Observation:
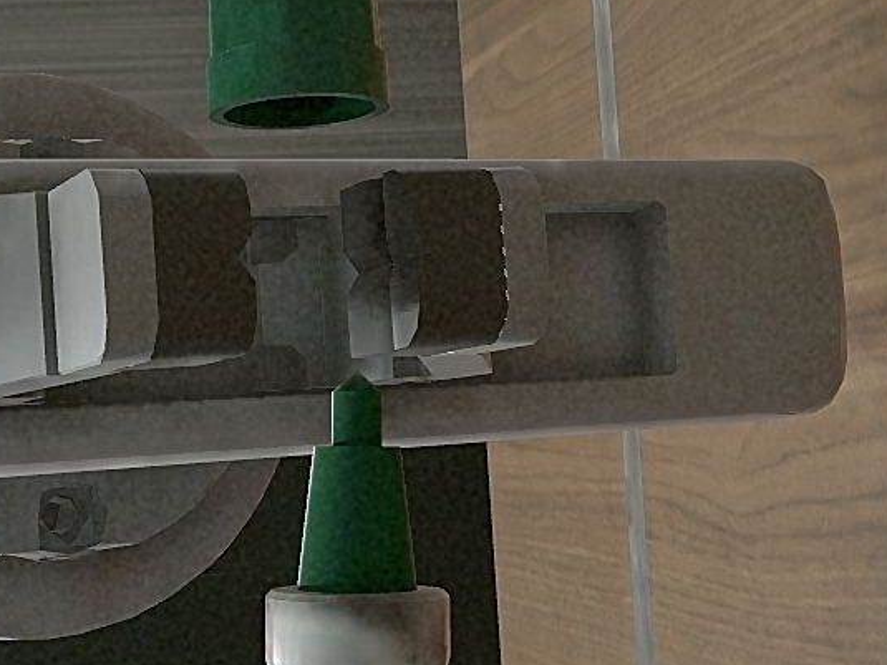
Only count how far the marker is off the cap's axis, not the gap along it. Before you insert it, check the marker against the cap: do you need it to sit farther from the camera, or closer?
Farther
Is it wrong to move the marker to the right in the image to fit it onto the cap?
Yes
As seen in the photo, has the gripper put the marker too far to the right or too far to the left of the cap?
It has put it too far to the right.
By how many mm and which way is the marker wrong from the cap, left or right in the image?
3.9 mm right
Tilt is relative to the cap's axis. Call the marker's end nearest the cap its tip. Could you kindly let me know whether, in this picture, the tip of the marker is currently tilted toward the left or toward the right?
The tip is tilted toward the right.
